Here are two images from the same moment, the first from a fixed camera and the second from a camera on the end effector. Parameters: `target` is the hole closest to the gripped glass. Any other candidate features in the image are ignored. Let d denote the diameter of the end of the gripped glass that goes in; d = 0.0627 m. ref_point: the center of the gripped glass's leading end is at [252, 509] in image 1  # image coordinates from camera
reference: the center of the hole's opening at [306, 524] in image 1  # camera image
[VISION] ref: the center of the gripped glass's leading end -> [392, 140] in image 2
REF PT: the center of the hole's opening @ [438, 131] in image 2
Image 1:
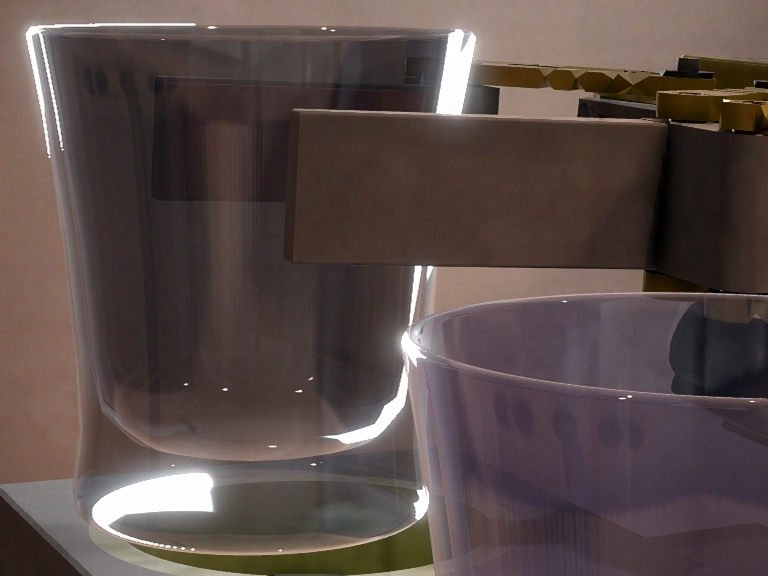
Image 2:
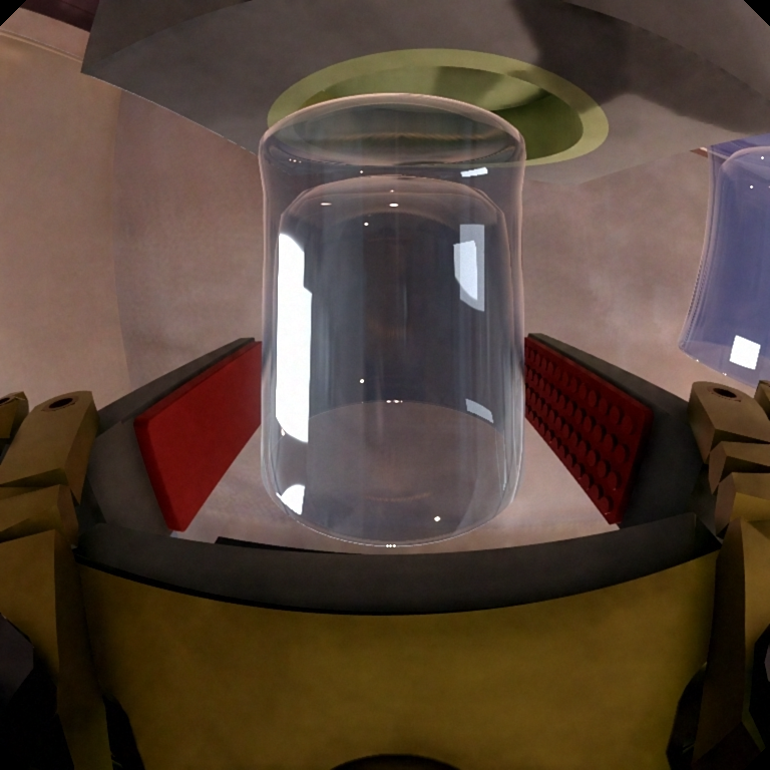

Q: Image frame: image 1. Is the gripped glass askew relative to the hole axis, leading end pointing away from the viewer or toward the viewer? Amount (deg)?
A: 0°

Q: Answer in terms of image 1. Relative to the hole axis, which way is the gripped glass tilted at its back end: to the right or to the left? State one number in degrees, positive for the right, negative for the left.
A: 0

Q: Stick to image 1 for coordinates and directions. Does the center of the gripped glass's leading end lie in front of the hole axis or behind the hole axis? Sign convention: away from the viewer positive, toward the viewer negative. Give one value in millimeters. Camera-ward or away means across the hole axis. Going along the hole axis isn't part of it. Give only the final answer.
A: 7.7

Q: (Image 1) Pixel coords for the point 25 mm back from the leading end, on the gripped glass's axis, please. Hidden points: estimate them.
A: [253, 369]

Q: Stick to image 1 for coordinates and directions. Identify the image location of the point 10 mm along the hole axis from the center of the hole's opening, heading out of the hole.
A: [307, 467]

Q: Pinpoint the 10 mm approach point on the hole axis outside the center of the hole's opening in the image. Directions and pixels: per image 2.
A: [438, 171]

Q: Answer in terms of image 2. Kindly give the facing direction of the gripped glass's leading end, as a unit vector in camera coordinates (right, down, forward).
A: [0.00, -0.93, -0.36]

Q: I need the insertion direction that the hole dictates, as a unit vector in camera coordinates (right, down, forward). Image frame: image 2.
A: [0.00, -0.94, -0.35]

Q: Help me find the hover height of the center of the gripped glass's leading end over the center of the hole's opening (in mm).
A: 0.7 mm

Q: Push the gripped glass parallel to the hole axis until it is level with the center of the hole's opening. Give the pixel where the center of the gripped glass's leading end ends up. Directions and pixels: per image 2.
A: [392, 138]

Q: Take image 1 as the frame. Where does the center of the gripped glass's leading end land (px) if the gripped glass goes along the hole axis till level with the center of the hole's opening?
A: [252, 513]

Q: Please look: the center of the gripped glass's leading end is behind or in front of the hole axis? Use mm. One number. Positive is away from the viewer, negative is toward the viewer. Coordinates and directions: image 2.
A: 5.9

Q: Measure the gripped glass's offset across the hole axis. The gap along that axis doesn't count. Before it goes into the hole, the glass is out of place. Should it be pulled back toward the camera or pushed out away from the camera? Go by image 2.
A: Pulled back
